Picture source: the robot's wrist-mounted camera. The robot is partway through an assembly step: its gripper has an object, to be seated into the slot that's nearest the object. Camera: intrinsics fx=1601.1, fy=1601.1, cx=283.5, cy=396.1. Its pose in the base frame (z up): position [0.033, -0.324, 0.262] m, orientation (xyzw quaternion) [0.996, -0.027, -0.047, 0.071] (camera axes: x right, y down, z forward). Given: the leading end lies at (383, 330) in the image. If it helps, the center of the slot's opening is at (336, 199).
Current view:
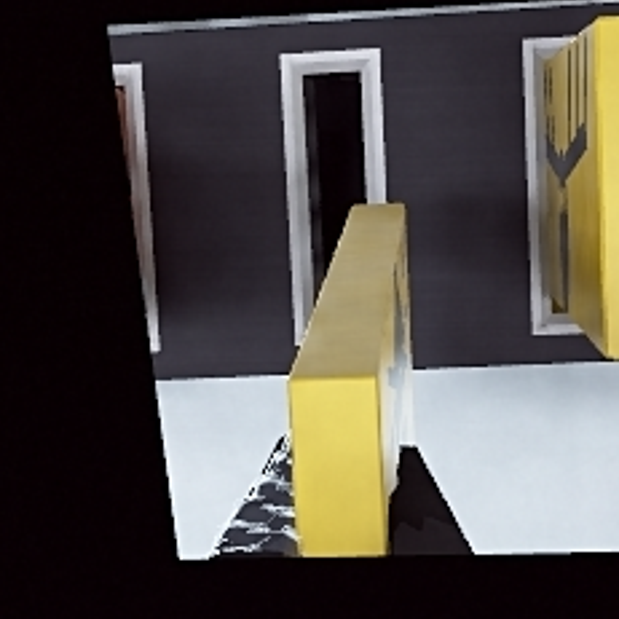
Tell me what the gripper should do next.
Tilt the object's back end 6.7° toward the top of the picture, pivoting on its leading end. Move the object 7 mm to the left and 17 mm toward the top of the picture. Then push it straight in.

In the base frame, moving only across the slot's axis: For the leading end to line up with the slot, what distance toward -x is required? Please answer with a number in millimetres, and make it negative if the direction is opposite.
6

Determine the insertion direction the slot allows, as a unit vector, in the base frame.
[0.00, 0.00, -1.00]

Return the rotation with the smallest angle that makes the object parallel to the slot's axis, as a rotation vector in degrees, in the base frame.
[-7, 1, 0]

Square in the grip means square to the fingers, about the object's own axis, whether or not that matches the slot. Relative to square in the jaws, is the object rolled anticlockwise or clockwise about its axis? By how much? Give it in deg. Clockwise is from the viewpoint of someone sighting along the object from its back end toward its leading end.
0.2° anticlockwise
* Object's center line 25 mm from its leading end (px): (376, 376)
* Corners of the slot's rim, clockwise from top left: (292, 67), (366, 62), (380, 329), (308, 332)
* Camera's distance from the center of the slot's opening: 23.0 cm
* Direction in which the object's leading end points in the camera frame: [0.09, -0.26, 0.96]
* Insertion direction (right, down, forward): [0.09, -0.14, 0.99]

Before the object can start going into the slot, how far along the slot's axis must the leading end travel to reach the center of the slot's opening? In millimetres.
Can't tell exactly from nearly end-on: about 9 to 33 mm. A side view would help.
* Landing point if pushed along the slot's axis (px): (387, 318)
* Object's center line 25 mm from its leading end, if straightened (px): (377, 352)
